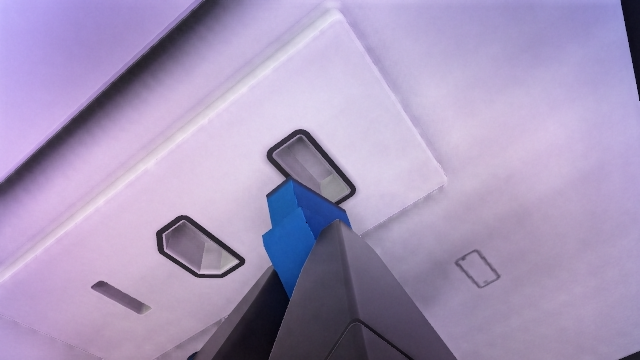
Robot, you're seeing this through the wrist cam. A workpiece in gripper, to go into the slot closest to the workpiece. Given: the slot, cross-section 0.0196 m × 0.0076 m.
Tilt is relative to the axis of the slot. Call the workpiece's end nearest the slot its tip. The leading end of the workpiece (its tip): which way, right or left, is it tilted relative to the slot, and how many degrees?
Left, 5°
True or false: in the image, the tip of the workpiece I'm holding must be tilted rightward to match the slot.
True
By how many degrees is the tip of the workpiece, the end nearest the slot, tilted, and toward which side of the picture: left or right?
5° to the left
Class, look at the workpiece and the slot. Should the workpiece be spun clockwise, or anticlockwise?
clockwise
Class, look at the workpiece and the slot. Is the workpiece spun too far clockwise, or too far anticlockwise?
anticlockwise
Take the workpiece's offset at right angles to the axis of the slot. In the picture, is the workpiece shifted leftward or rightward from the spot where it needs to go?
It's shifted leftward.
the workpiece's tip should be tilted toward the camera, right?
no
